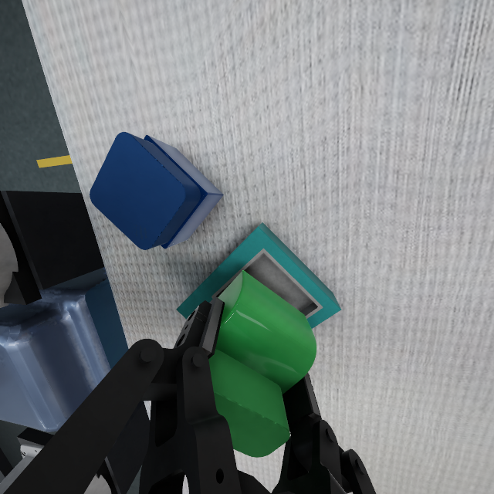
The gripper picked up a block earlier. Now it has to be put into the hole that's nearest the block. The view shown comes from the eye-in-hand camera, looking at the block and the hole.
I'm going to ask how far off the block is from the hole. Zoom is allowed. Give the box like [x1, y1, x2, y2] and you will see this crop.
[120, 170, 390, 440]
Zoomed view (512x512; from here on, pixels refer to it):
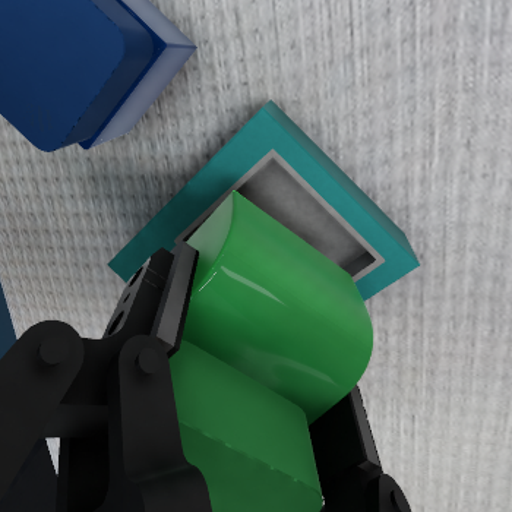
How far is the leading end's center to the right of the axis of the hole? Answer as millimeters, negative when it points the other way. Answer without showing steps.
-8
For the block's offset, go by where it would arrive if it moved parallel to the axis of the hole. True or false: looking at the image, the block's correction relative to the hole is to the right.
True
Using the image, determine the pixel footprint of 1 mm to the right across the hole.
2.2
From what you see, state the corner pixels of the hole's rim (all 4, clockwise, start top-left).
(180, 241), (272, 155), (377, 260), (272, 331)
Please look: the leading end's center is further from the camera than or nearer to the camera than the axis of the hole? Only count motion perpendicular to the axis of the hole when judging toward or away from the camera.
further
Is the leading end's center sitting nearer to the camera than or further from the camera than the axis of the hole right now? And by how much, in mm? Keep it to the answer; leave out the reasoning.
further, 7 mm
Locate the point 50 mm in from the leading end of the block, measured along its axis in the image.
(252, 418)
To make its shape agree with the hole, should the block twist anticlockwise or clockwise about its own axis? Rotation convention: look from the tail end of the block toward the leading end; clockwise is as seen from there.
clockwise
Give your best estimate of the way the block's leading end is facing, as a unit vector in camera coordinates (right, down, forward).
[-0.04, -0.31, 0.95]
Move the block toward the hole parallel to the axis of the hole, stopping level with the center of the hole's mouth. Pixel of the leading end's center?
(253, 257)
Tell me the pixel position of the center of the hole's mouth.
(272, 250)
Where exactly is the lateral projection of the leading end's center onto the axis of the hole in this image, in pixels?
(266, 280)
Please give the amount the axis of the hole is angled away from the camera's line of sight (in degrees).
33 degrees
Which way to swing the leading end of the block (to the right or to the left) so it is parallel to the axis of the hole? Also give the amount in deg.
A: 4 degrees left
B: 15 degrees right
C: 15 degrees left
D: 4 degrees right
B
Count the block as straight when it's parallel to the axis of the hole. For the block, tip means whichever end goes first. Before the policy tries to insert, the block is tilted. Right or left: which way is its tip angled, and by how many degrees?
Left, 15 degrees
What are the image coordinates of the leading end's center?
(244, 287)
